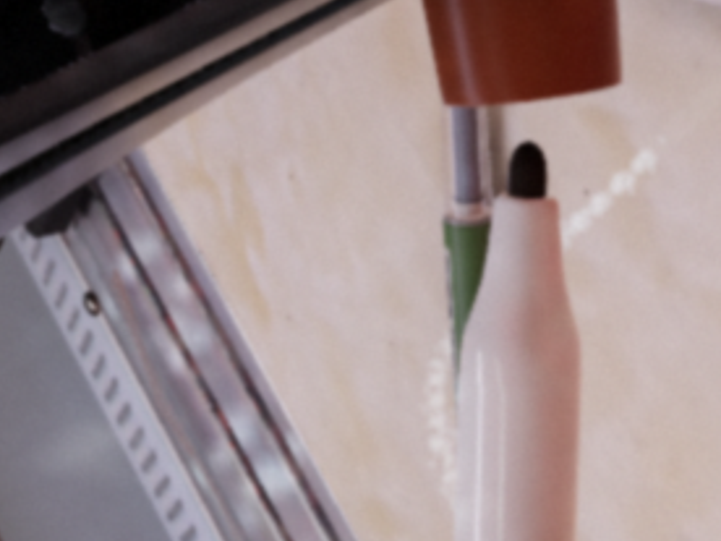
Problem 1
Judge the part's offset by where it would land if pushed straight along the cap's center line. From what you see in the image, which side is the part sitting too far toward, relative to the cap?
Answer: The left
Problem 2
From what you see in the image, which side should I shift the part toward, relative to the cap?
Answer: The right
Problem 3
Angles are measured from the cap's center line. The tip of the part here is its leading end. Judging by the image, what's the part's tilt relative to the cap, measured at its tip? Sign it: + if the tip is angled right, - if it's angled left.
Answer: 10°
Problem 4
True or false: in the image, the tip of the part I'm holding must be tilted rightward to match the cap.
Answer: False
